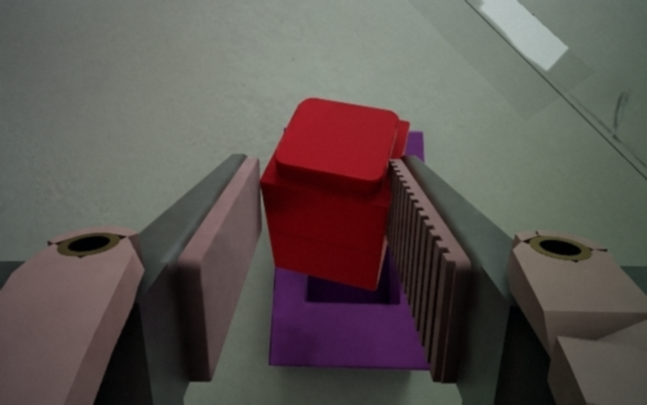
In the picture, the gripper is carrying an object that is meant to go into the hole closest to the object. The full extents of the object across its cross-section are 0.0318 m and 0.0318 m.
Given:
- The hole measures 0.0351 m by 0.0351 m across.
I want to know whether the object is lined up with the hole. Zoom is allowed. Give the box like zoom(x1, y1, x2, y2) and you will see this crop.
zoom(180, 100, 440, 360)
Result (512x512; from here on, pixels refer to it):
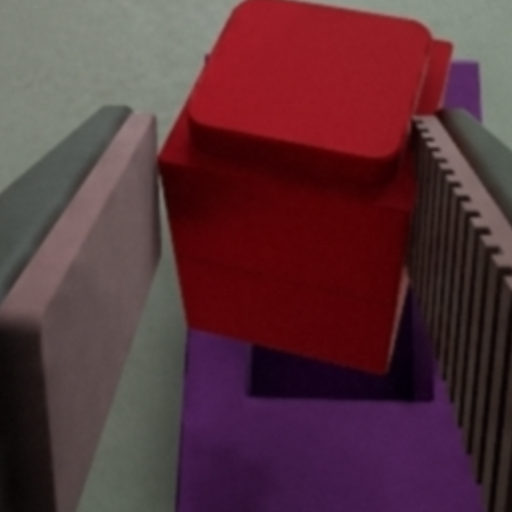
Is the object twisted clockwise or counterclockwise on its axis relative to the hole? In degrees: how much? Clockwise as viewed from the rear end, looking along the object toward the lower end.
Clockwise, 14°
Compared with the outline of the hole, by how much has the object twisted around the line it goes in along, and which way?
Clockwise, 14°.
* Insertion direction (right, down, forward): [0.00, 0.34, 0.94]
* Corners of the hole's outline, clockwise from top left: (251, 217), (428, 222), (434, 402), (244, 397)
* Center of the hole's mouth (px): (339, 306)
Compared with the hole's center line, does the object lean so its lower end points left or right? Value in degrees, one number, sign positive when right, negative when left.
1
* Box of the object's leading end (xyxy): [185, 179, 424, 376]
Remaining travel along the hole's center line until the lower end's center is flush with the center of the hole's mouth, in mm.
Unclear from nearly end-on: about 14 to 32 mm. A look from the side would settle it.
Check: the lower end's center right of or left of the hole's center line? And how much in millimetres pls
Left, 6.4 mm
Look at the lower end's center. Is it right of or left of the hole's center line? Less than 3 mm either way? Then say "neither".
Left
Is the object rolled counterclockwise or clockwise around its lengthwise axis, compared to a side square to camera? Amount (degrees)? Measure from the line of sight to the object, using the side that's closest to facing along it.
Clockwise, 14°
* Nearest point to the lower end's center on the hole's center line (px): (349, 268)
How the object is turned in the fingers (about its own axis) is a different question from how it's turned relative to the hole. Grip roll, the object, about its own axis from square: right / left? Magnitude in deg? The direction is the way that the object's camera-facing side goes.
Left, 16°
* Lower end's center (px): (310, 269)
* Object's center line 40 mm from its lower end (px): (313, 88)
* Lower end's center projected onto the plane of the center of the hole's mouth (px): (306, 307)
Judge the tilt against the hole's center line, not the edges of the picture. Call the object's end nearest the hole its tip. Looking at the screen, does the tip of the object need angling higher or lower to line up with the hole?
Higher
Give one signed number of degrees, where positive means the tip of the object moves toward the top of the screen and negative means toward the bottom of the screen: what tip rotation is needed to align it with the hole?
20
